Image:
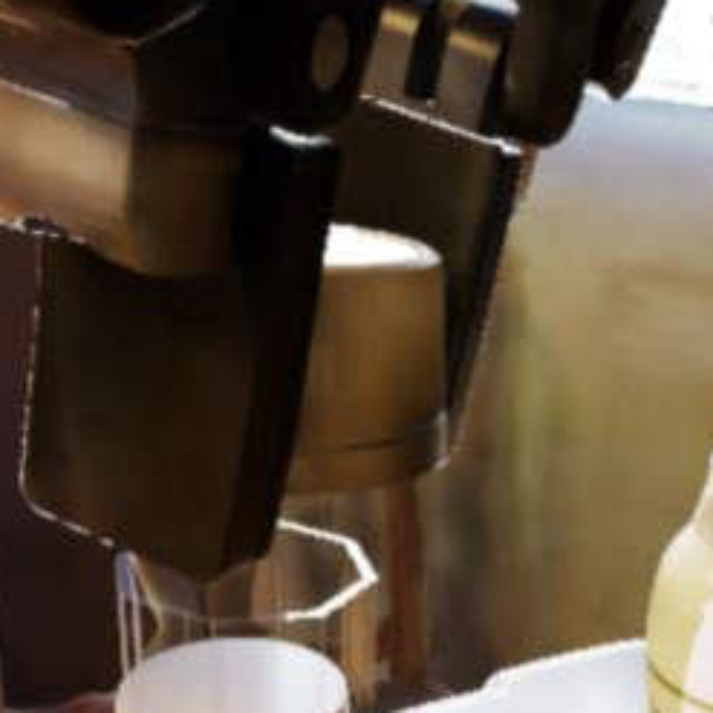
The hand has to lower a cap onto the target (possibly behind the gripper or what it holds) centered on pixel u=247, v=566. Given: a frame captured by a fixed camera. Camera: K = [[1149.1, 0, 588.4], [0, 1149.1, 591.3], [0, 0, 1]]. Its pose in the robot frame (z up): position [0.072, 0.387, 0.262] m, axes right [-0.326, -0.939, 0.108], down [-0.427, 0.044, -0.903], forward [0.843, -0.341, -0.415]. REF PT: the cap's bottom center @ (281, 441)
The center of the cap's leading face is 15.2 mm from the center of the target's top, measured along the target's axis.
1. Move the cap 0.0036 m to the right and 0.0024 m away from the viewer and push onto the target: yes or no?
No. That move goes the wrong way. Shift the cap 0.0036 m to the left and 0.0024 m away from the viewer. Then push it straight on.

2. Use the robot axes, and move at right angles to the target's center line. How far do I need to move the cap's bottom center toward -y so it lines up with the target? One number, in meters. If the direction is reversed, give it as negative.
-0.0034

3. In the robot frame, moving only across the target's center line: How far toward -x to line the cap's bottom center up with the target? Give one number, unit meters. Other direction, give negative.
-0.0027

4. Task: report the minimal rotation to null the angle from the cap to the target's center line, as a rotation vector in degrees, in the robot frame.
[1, -1, 0]

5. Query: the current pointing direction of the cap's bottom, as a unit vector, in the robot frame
[-0.02, -0.01, -1.00]

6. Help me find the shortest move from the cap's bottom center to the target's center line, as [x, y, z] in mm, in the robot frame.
[2.7, 3.4, 0.0]
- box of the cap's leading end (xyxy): [107, 399, 445, 496]
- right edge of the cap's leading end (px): (444, 444)
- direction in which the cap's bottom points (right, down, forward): [-0.09, 0.91, 0.40]
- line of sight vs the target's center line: 66 degrees
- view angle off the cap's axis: 73 degrees
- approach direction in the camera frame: [-0.11, 0.90, 0.42]
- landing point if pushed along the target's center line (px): (282, 575)
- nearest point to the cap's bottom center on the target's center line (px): (245, 433)
